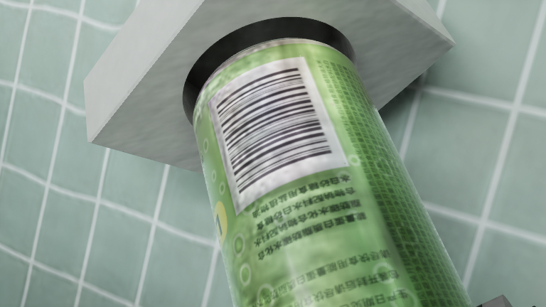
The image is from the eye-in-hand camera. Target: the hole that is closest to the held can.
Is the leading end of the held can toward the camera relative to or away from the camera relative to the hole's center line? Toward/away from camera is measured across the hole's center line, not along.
Away
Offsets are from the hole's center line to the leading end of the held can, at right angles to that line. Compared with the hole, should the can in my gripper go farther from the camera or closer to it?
It should go closer to the camera.
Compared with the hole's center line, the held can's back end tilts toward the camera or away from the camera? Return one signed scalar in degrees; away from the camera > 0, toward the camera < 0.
0.7
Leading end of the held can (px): [274, 97]
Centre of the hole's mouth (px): [271, 89]
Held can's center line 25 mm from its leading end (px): [294, 155]
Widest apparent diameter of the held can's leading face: 159 px
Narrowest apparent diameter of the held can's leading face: 104 px
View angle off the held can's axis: 49.3°
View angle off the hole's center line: 47.8°
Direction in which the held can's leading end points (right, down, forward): [-0.25, -0.78, 0.58]
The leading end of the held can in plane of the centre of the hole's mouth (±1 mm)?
Yes
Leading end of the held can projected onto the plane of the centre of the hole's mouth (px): [273, 95]
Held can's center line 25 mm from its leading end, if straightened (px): [294, 154]
